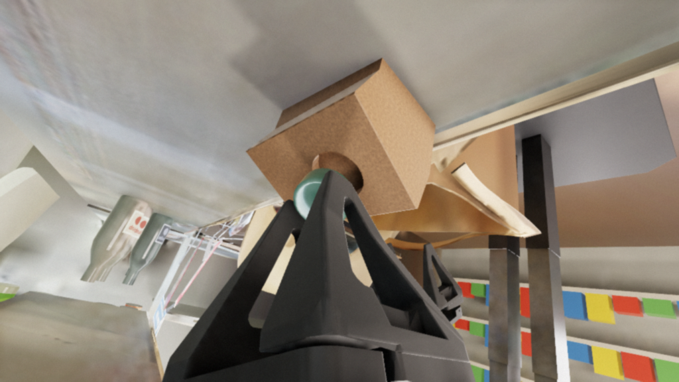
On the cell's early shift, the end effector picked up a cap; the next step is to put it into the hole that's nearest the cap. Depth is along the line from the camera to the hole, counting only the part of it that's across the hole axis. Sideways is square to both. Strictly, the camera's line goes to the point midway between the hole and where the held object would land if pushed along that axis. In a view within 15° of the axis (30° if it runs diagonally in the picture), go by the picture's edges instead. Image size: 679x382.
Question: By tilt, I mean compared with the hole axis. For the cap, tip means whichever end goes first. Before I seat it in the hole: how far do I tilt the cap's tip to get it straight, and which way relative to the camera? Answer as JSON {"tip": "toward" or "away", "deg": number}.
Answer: {"tip": "toward", "deg": 15}

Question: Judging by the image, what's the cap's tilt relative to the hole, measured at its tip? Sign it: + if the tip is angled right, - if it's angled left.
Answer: -4°

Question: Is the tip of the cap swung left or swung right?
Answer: It's swung left.

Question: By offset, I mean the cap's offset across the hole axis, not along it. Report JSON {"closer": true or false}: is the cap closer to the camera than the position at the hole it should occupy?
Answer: {"closer": false}

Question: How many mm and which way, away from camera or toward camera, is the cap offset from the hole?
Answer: 5 mm away from the camera.
